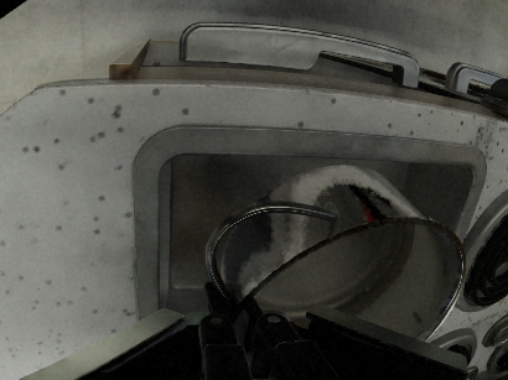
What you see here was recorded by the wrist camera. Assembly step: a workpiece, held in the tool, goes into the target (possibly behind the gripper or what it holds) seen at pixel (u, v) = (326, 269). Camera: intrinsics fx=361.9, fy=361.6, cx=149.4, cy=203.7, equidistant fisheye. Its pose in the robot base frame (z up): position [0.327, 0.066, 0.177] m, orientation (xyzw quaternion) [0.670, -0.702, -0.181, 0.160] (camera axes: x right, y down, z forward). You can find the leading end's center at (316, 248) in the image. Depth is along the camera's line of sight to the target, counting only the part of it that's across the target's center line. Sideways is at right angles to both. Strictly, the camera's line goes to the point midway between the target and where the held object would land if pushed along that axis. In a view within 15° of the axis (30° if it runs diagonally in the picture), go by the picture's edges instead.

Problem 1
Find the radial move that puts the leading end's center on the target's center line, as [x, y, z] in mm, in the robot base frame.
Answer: [-27.7, -18.8, 0.0]
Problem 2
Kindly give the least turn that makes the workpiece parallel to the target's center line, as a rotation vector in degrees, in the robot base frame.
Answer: [2, 4, 0]
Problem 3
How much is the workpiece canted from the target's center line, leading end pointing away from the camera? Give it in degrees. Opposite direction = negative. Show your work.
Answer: If it were straight, the workpiece would be seen about 42° from end-on
It's seen about 45° from end-on
Its back end leans 45 - 42 = 3° away from the camera, so its leading end points toward the camera
=> -3
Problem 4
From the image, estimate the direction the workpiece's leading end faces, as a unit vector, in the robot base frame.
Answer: [0.08, -0.03, -1.00]
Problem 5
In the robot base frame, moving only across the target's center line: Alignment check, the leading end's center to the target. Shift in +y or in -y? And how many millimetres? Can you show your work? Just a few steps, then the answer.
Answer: Move right ≈ -1.3 mm, along [0.59, -0.80, 0.00]
Move away from the camera ≈ 33.4 mm, along [-0.80, -0.59, 0.00]
y: -1.3 × -0.8 + 33.4 × -0.59 = -18.7 mm
=> 18.7 mm -y
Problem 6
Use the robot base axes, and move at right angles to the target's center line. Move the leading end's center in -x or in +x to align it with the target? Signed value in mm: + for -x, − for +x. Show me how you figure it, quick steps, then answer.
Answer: Move right ≈ -1.3 mm, along [0.59, -0.80, 0.00]
Move away from the camera ≈ 33.4 mm, along [-0.80, -0.59, 0.00]
x: -1.3 × 0.59 + 33.4 × -0.8 = -27.5 mm
=> 27.5
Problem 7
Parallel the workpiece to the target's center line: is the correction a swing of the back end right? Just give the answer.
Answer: Yes
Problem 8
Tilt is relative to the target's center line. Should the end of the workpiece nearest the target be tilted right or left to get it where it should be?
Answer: left
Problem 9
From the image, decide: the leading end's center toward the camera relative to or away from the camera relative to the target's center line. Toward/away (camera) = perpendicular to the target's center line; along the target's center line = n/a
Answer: Toward
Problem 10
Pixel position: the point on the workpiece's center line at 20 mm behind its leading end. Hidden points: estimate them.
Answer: (327, 271)
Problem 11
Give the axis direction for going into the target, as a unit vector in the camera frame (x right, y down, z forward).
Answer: [0.02, -0.47, 0.88]
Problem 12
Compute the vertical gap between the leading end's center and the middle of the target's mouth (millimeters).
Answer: 12.9
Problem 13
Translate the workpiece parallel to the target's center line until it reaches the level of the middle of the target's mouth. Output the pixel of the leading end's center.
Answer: (309, 236)
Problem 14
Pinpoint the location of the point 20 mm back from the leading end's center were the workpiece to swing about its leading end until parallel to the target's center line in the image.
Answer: (329, 269)
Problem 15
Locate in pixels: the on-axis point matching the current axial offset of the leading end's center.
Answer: (333, 281)
